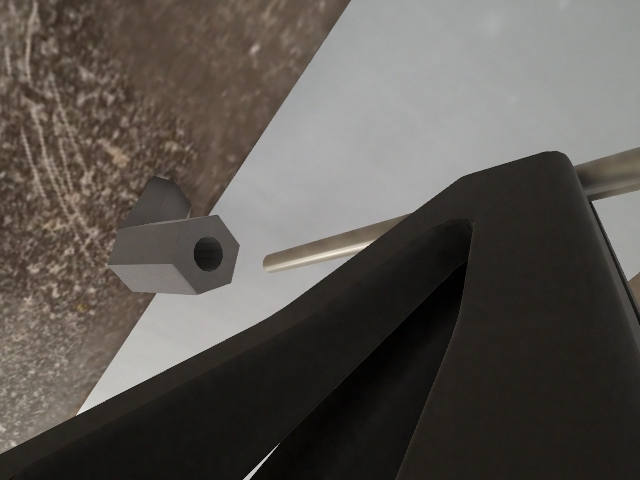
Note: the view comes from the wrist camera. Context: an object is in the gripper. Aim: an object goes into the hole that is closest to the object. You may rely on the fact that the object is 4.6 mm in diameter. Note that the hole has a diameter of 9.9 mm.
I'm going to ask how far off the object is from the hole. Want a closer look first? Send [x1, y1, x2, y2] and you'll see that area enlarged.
[130, 170, 390, 430]
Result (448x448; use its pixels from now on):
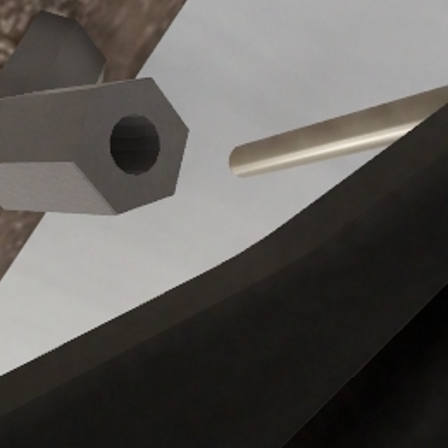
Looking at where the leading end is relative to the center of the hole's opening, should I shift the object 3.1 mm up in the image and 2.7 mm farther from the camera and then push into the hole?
No. Swing the object's rear end 8 degrees down in the image and 11 degrees farther from the camera, pivoting on its leading end. Then make that move, and guide it straight in.
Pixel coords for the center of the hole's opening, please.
(135, 144)
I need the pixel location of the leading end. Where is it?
(239, 162)
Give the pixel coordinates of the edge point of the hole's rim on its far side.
(160, 144)
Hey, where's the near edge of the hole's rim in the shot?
(109, 144)
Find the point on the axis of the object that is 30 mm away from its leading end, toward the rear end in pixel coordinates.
(394, 122)
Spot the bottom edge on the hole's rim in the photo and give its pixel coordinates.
(136, 175)
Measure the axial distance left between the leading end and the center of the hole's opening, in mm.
26.6 mm
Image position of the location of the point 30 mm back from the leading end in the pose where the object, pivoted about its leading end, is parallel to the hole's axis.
(430, 160)
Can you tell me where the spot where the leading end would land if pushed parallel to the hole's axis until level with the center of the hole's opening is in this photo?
(121, 164)
